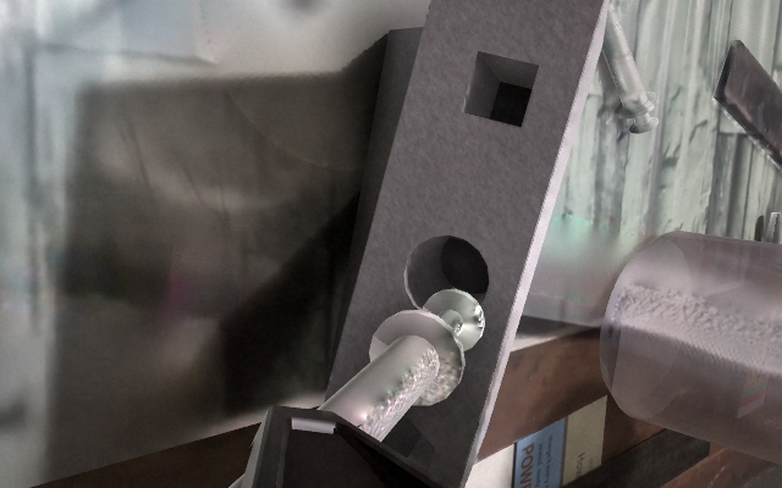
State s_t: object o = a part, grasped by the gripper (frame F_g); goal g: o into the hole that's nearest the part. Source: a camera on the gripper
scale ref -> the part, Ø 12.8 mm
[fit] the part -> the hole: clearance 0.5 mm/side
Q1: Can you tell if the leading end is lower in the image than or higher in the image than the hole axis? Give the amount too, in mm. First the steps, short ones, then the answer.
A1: Leading end at (453, 319), hole at (445, 278)
Gap along the axis ≈ 5.1 mm
Pushed straight in, it lands at (458, 314)
Its miss has a component of 35.4 px toward the bottom of the picture
Scale that way ≈ 6.11 px/mm
Offset = 35.4 / 6.11 = 5.8 mm
Answer: lower, 5.8 mm
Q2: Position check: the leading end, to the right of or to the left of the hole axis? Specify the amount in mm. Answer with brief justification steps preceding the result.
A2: Leading end at (453, 319), hole at (445, 278)
Gap along the axis ≈ 5.1 mm
Pushed straight in, it lands at (458, 314)
Its miss has a component of 13.1 px to the right
Scale that way ≈ 6.11 px/mm
Offset = 13.1 / 6.11 = 2.1 mm
Answer: right, 2.1 mm
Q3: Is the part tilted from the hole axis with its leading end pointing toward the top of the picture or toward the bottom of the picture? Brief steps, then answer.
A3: Leading end at (453, 319)
30 mm back along its center line: (383, 391)
If it were straight, that would be at (410, 363)
The difference has a component of 31.0 px toward the bottom of the picture
At about 8.43 px/mm, that's 31.0 / 8.43 = 3.7 mm
Its rear end leans asin(3.7 / 30) = 7° that way, so its leading end points toward the top of the picture
Answer: up
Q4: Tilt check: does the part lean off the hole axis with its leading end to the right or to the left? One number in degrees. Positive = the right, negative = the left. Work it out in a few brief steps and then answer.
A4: Leading end at (453, 319)
30 mm back along its center line: (383, 391)
If it were straight, that would be at (410, 363)
The difference has a component of 27.7 px to the left
At about 8.34 px/mm, that's 27.7 / 8.34 = 3.3 mm
Its rear end leans asin(3.3 / 30) = 6° that way, so its leading end points to the right
Answer: 6
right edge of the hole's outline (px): (489, 279)
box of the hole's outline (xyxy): [403, 235, 489, 321]
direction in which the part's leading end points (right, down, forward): [0.35, -0.19, 0.92]
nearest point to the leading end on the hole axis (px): (440, 282)
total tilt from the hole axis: 10°
